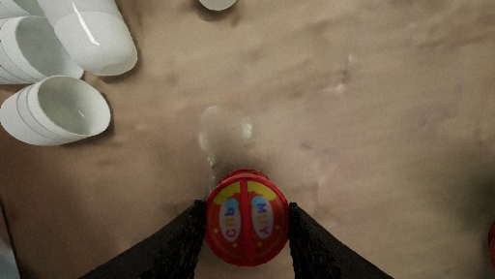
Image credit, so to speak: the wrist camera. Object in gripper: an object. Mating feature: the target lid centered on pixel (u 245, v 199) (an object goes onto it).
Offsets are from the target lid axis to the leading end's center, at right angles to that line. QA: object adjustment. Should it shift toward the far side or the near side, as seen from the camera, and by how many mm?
Far side, 2.5 mm
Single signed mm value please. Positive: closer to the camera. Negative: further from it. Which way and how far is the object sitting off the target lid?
2.5
